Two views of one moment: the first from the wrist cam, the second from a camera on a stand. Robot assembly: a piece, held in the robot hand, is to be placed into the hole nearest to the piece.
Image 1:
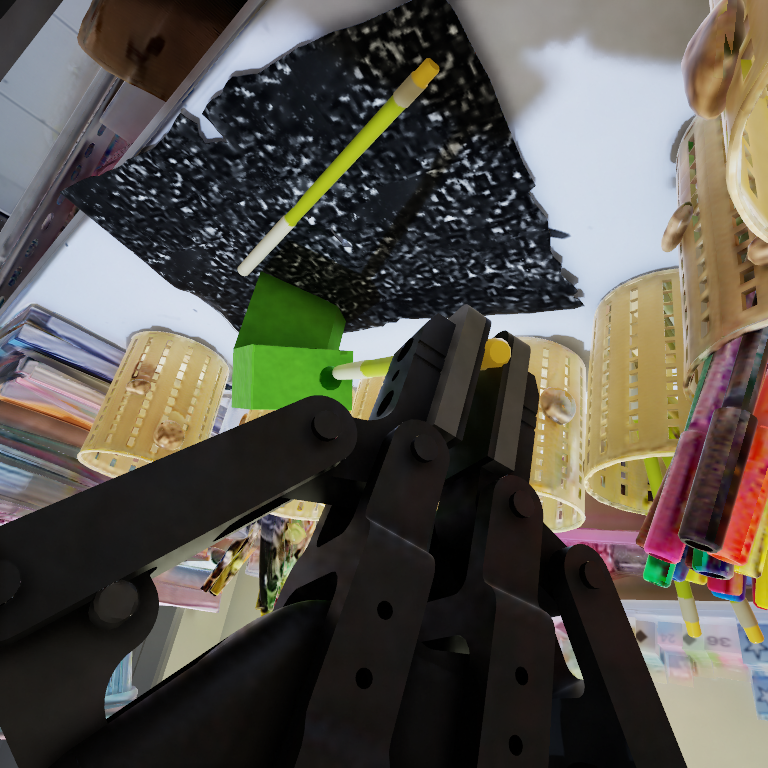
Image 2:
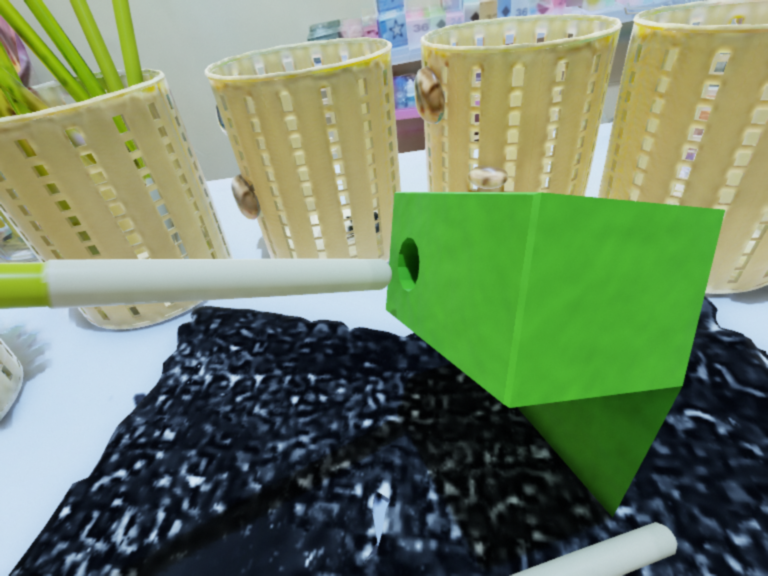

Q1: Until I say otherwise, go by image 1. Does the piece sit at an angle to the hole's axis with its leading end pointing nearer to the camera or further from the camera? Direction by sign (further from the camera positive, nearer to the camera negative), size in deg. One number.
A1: 13

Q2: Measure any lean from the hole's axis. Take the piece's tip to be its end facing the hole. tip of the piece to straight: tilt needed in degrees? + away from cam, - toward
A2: -13°

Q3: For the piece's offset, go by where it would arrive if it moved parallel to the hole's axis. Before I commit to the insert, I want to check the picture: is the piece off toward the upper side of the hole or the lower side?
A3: It's off toward the upper side in the picture.

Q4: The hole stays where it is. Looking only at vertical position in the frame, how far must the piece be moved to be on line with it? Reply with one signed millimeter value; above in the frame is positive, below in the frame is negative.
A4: -2.6 mm

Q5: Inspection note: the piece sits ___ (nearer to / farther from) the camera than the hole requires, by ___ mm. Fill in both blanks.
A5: Farther from, 2.7 mm

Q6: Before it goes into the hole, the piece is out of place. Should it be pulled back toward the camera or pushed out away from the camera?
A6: Pulled back
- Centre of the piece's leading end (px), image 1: (338, 372)
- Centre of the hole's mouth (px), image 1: (330, 378)
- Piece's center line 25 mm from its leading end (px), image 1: (349, 371)
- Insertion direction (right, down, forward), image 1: [-0.48, 0.01, 0.88]
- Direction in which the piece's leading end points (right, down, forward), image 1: [-0.28, 0.01, 0.96]
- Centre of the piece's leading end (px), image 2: (386, 274)
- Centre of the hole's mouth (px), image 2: (408, 264)
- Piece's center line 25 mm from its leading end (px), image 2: (285, 277)
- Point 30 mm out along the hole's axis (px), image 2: (278, 262)
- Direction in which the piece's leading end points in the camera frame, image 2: [0.84, -0.04, 0.54]
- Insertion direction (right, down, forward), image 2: [0.94, 0.00, 0.34]
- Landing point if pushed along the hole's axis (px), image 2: (403, 274)
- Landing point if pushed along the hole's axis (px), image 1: (335, 372)
